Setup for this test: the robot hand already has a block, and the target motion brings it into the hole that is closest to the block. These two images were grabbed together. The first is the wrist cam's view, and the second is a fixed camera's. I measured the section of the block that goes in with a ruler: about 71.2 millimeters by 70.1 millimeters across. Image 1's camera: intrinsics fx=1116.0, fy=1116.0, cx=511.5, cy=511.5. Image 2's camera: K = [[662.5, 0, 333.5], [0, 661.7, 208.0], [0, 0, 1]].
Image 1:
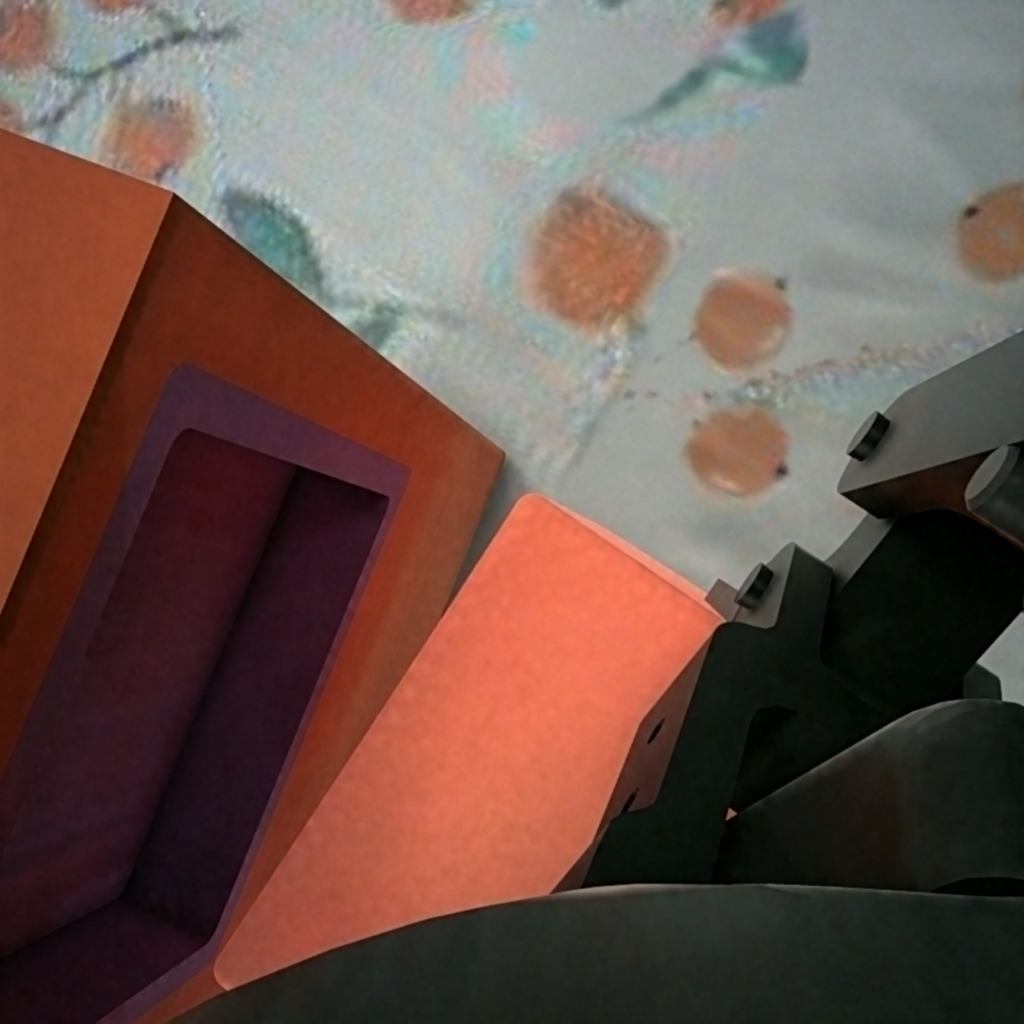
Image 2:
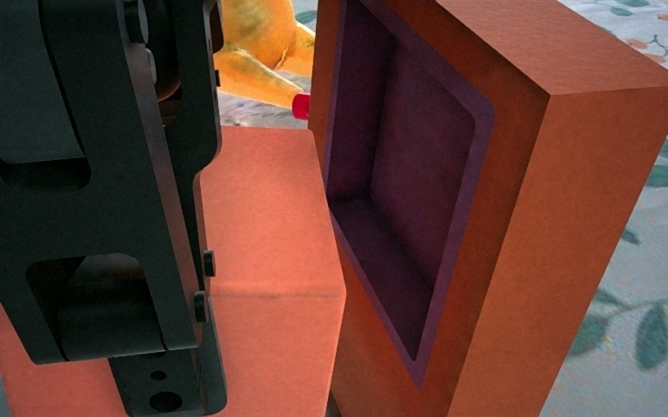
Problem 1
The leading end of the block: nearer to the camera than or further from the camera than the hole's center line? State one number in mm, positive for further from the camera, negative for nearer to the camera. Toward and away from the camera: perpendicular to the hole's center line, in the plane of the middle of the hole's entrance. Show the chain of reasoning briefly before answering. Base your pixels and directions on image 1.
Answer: Image 1: leading end at (435,703), hole at (199,749)
Image 2: leading end at (315,298), hole at (380,171)
Let g be the gap along the axis, d the offset away from image 1's camera, and s the offset downward in image 1
s ≈ -18.4 mm
In image 1 it looks 27.8 mm out along the axis: 0.94 g + 0.33 d + 0.02 s = 27.8
In image 2 it looks 33.3 mm across the axis (down is positive): 0.66 d - 0.75 s = 33.3
Solving: g = 19.6 mm, d = 29.5 mm
Answer: 29.5
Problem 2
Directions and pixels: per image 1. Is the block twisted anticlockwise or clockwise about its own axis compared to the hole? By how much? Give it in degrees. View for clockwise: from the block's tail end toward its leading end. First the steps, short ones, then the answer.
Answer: Across its leading end, its midline runs from (308,896) to (566,506)
Matched to the hole, that would run from (305,897) to (567,507)
So it's rolled about 1° anticlockwise
Answer: Anticlockwise, 1 degree
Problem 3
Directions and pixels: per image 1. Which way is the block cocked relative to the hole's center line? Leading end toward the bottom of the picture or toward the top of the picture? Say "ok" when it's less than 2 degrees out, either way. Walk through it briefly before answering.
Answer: Leading end at (435,703)
20 mm back along its center line: (545,783)
If it were straight, that would be at (558,758)
The difference has a component of 28.6 px toward the bottom of the picture
At about 6.96 px/mm, that's 28.6 / 6.96 = 4.1 mm
Its tail end leans asin(4.1 / 20) = 12° that way, so its leading end points toward the top of the picture
Answer: Up
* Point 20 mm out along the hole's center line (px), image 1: (342,817)
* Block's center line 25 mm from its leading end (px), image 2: (224,298)
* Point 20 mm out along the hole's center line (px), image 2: (310,178)
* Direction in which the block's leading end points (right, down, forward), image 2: [0.99, 0.02, 0.17]
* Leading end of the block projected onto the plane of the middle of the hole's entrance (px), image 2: (379,287)
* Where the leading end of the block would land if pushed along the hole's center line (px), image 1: (321,653)
